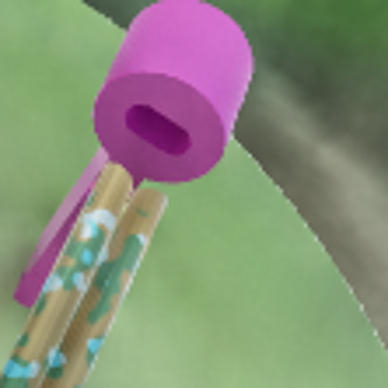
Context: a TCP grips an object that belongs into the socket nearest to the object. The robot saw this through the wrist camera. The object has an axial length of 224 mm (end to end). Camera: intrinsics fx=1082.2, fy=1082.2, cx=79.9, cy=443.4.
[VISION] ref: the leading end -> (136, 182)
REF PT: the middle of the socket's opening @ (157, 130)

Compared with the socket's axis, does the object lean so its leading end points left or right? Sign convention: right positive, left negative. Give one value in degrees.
2
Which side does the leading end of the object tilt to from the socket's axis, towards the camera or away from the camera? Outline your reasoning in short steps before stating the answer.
Leading end at (136, 182)
30 mm back along its center line: (75, 309)
If it were straight, that would be at (88, 298)
The difference has a component of 17.0 px away from the camera
At about 3.58 px/mm, that's 17.0 / 3.58 = 4.7 mm
Its rear end leans asin(4.7 / 30) = 9° that way, so its leading end points towards the camera
Final answer: Towards
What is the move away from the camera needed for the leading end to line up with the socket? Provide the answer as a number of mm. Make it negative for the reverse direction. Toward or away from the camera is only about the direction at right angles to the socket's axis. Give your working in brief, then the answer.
Leading end at (136, 182), socket at (157, 130)
Gap along the axis ≈ 22.3 mm
Pushed straight in, it lands at (168, 107)
Its miss has a component of 25.6 px towards the camera
Scale that way ≈ 3.91 px/mm
Offset = 25.6 / 3.91 = 6.5 mm
Final answer: 6.5
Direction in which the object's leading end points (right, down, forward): [0.38, -0.84, 0.38]
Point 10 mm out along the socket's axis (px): (144, 163)
